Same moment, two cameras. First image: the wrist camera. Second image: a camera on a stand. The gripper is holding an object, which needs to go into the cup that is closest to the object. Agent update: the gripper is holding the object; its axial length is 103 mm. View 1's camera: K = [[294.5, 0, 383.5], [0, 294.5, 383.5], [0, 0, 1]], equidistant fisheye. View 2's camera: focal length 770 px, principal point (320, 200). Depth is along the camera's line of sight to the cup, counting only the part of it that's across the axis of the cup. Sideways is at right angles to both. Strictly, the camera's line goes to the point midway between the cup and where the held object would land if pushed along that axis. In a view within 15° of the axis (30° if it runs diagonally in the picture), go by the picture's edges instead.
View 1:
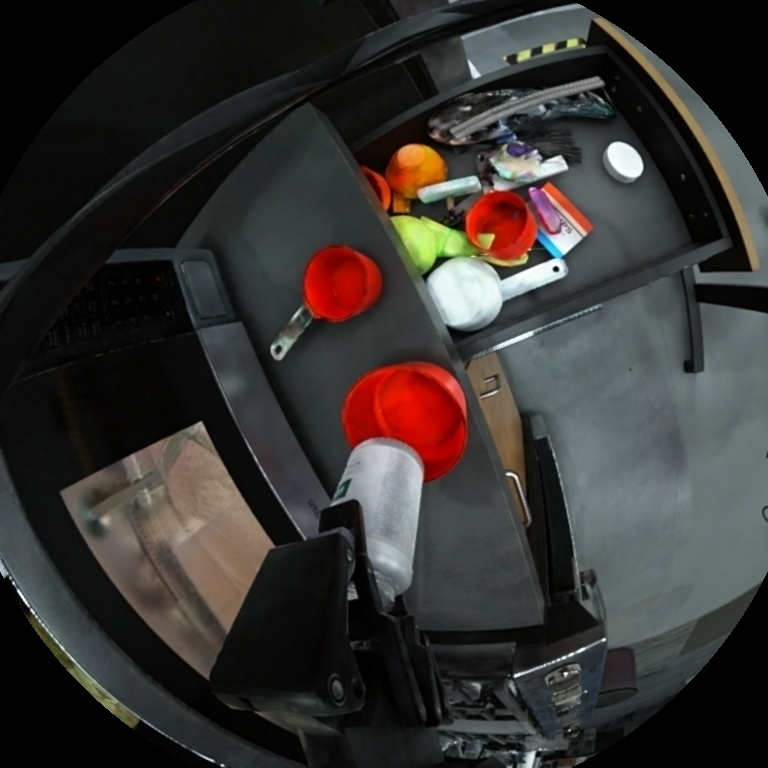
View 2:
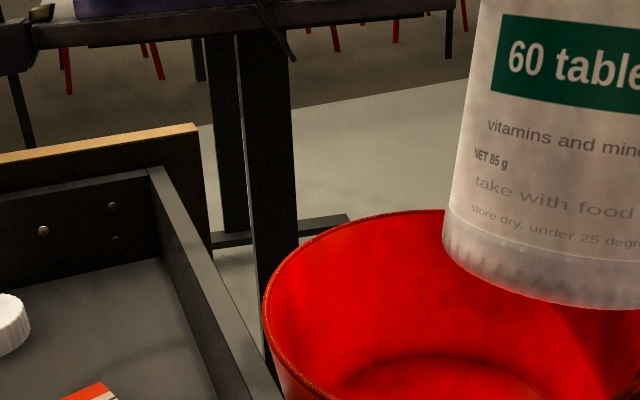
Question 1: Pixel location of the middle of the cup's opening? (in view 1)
(400, 430)

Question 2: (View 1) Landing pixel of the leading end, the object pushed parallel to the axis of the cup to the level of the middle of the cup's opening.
(393, 456)

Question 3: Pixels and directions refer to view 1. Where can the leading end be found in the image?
(386, 465)

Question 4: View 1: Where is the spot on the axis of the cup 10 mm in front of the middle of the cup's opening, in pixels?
(395, 436)

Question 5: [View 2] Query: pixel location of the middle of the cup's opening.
(451, 300)

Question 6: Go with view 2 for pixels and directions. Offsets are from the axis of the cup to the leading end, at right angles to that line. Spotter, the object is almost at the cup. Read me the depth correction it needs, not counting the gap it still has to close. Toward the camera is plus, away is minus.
-2 mm

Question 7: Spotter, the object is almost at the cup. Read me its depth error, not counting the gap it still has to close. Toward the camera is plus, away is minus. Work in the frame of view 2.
+2 mm

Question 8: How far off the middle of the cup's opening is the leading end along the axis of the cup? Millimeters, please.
13 mm

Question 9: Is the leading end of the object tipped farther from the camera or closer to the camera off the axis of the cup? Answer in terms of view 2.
Closer

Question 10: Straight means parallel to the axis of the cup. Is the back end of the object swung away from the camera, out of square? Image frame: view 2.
Yes

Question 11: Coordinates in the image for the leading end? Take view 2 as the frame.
(555, 268)

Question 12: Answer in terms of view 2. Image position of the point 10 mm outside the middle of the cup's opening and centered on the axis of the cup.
(452, 265)

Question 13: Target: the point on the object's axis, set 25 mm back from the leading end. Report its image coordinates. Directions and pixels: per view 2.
(576, 162)

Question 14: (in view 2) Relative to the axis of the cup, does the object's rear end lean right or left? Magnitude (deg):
5.9° right

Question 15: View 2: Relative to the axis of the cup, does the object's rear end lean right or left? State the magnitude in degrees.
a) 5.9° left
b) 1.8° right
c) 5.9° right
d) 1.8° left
c

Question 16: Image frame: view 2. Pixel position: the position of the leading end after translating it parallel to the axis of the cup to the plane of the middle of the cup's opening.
(550, 314)

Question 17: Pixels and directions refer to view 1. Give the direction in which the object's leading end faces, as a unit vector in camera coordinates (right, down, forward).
[0.17, -0.42, 0.89]

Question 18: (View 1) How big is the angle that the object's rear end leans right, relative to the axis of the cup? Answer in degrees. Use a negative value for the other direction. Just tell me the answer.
14.5

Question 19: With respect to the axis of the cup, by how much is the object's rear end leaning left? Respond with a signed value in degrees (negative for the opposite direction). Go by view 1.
-14.5

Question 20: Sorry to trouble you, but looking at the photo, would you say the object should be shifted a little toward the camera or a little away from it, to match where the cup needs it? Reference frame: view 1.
toward

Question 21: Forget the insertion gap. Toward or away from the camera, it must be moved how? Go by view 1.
Toward the camera
